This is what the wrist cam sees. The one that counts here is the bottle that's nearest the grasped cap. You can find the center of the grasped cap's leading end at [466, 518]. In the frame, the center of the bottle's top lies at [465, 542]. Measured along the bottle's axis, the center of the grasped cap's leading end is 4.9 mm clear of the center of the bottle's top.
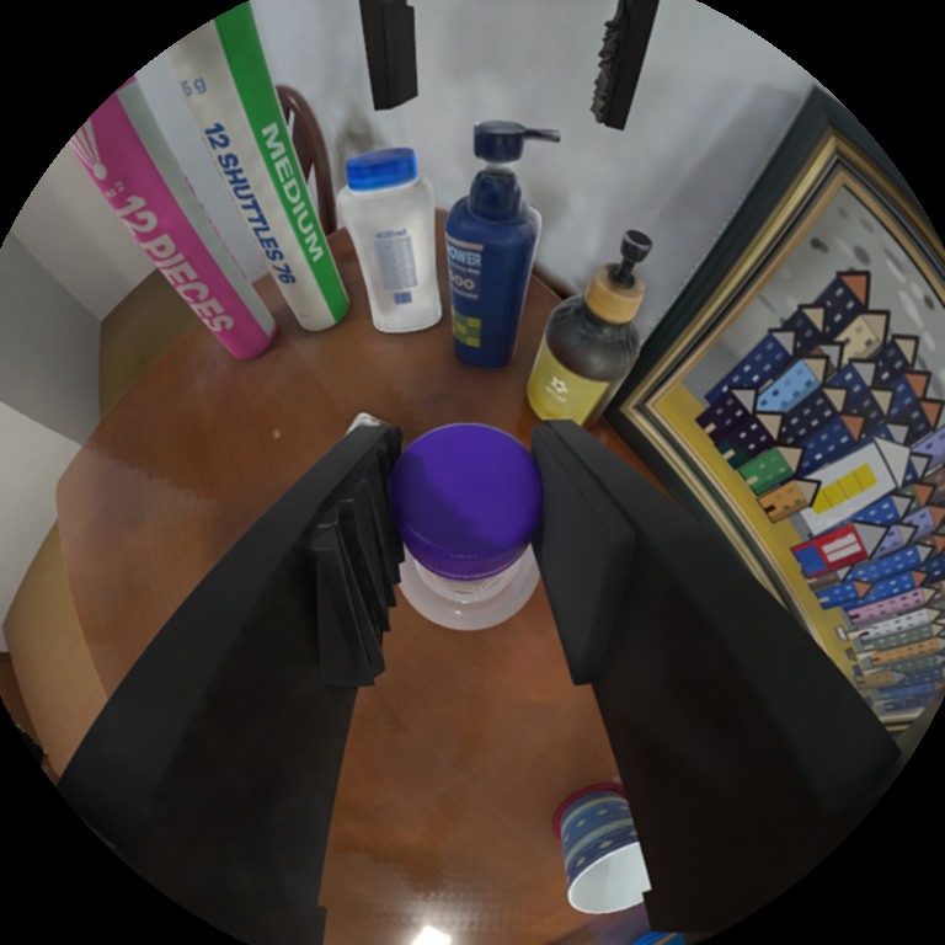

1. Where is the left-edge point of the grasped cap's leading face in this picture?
[401, 517]
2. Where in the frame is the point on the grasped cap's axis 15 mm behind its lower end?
[466, 485]
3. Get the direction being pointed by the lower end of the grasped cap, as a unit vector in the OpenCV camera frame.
[-0.01, 0.53, 0.85]
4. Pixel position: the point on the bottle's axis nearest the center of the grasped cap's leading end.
[465, 540]
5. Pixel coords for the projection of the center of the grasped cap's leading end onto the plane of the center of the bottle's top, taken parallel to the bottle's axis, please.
[467, 521]
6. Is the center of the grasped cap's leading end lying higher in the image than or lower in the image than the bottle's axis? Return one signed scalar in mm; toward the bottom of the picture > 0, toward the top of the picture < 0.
-5
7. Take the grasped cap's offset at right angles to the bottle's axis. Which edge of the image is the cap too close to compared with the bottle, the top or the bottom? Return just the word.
top
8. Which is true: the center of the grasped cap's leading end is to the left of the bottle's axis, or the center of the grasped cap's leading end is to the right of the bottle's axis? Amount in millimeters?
0 mm
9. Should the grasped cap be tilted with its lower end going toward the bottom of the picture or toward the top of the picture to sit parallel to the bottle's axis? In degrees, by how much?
Up, 16°
